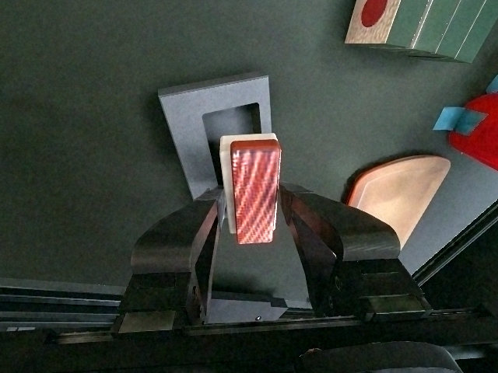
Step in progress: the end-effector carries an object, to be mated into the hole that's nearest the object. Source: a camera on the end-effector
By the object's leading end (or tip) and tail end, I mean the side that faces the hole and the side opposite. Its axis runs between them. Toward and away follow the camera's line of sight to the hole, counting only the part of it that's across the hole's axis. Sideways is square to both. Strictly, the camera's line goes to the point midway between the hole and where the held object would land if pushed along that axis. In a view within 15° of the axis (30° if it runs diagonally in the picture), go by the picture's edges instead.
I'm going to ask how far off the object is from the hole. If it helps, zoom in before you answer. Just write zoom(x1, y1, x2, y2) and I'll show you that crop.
zoom(120, 40, 350, 270)
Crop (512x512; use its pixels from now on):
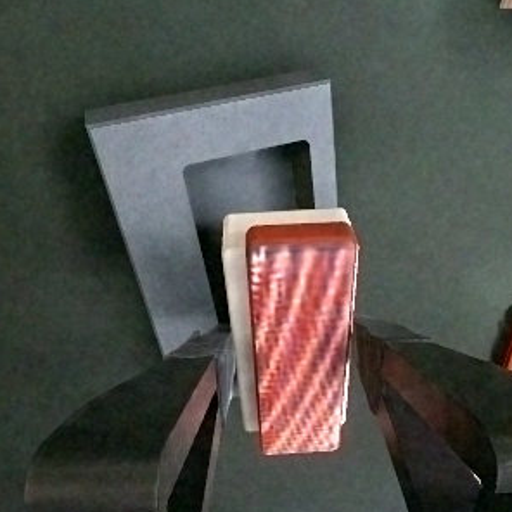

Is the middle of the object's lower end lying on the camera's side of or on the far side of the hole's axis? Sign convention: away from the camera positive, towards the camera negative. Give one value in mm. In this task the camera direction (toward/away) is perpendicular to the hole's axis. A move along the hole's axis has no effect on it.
12

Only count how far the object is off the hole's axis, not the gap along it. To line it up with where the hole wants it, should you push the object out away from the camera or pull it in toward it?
Pull in

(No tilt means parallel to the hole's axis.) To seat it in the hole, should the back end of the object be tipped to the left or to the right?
right

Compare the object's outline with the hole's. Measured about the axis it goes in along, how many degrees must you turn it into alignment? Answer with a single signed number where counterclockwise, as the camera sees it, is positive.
+4 degrees

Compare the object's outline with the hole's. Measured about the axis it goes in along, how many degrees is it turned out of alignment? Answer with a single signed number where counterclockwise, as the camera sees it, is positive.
-4 degrees
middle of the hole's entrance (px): (265, 267)
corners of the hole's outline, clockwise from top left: (180, 166), (309, 138), (326, 341), (229, 371)
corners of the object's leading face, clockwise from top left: (223, 212), (345, 205), (336, 381), (243, 388)
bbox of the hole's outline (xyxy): [180, 138, 326, 371]
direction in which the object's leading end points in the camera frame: [-0.07, -0.63, 0.77]
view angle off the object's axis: 37°
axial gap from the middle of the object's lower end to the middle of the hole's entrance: 8 mm
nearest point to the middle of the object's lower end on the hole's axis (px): (273, 279)
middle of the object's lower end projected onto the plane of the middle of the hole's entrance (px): (279, 296)
